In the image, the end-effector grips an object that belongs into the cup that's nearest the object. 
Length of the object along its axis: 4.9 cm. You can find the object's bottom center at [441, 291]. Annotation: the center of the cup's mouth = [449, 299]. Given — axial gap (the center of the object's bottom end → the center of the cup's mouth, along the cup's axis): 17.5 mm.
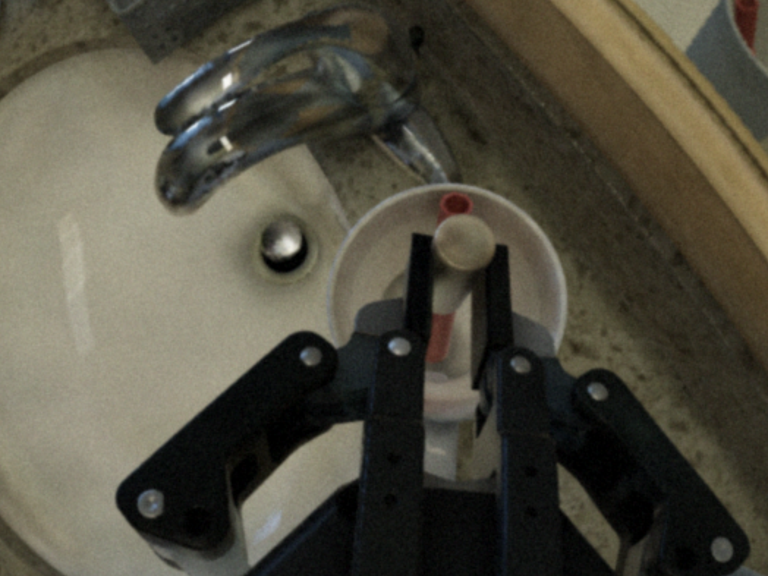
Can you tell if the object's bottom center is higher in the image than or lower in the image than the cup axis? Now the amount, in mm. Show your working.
Bottom at [441, 291], cup at [449, 299]
Gap along the axis ≈ 17.5 mm
Pushed straight in, it lands at [438, 298]
Its miss has a component of 1.4 px up in the image
Scale that way ≈ 2.63 px/mm
Offset = 1.4 / 2.63 = 0.5 mm
=> higher, 0.5 mm
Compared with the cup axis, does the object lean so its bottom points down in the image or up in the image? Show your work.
Bottom at [441, 291]
30 mm back along its center line: [454, 263]
If it were straight, that would be at [446, 277]
The difference has a component of 14.7 px up in the image
At about 3.33 px/mm, that's 14.7 / 3.33 = 4.4 mm
Its back end leans asin(4.4 / 30) = 8° that way, so its bottom points down in the image
=> down
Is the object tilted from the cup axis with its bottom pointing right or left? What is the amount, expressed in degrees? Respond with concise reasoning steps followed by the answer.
Bottom at [441, 291]
30 mm back along its center line: [454, 263]
If it were straight, that would be at [446, 277]
The difference has a component of 8.4 px right
At about 3.37 px/mm, that's 8.4 / 3.37 = 2.5 mm
Its back end leans asin(2.5 / 30) = 5° that way, so its bottom points left
=> left, 5 deg
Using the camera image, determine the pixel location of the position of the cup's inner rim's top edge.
[449, 189]
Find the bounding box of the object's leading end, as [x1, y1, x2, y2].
[416, 268, 465, 315]
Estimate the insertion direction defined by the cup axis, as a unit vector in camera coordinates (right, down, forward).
[-0.07, 0.19, 0.98]
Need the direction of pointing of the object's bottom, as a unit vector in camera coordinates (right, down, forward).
[-0.15, 0.33, 0.93]
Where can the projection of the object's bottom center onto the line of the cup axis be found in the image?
[452, 293]
